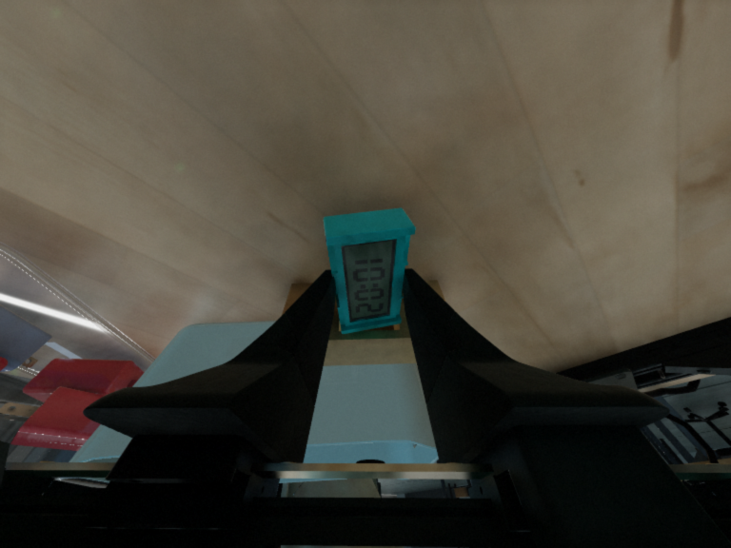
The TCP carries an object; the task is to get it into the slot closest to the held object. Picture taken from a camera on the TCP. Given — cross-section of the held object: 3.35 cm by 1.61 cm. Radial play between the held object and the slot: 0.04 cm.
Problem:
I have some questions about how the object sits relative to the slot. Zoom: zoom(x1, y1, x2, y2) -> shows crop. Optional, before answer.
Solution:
zoom(290, 180, 450, 340)
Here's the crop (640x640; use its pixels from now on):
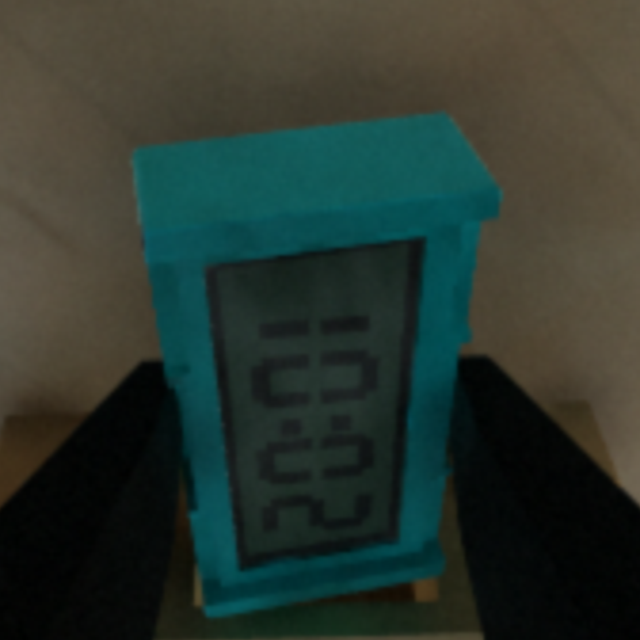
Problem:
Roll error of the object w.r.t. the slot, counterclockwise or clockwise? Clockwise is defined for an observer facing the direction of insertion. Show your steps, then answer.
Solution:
Across its leading end, its midline runs from (199, 571) to (427, 531)
Matched to the slot, that would run from (199, 555) to (431, 546)
So it's rolled about 10° counterclockwise
Answer: Counterclockwise
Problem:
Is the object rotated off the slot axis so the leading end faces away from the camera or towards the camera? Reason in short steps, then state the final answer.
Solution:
Leading end at (315, 551)
50 mm back along its center line: (310, 268)
If it were straight, that would be at (318, 261)
The difference has a component of 7.5 px towards the camera
At about 5.36 px/mm, that's 7.5 / 5.36 = 1.4 mm
Its back end leans asin(1.4 / 50) = 2° that way, so its leading end points away from the camera
Answer: Away
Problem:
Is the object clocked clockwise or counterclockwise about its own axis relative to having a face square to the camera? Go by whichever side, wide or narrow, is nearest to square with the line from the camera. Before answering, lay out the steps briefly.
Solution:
Across its leading end, its midline runs from (199, 571) to (427, 531)
Square to the camera, that would run from (199, 552) to (431, 549)
So it's rolled about 11° counterclockwise
Answer: Counterclockwise
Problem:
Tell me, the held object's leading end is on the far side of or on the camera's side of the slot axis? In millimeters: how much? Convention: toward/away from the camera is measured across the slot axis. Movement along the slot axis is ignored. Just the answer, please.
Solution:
0.9 mm to the camera's side
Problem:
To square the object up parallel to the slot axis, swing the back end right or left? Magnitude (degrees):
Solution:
1° right
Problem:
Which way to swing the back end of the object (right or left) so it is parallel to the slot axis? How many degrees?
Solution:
1° right
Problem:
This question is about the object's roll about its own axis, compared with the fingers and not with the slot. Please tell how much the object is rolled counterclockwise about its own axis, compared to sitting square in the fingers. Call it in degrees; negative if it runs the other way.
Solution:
12
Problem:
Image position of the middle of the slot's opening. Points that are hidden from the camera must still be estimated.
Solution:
(314, 554)
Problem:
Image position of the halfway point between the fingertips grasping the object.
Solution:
(314, 394)
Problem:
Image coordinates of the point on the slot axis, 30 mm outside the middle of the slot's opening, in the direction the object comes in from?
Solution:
(315, 404)
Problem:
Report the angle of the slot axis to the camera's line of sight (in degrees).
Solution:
37
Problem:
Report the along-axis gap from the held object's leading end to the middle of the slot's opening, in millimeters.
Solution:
1.9
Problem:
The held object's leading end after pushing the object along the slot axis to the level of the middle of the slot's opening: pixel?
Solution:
(315, 559)
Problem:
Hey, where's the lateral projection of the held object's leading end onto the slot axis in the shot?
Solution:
(314, 546)
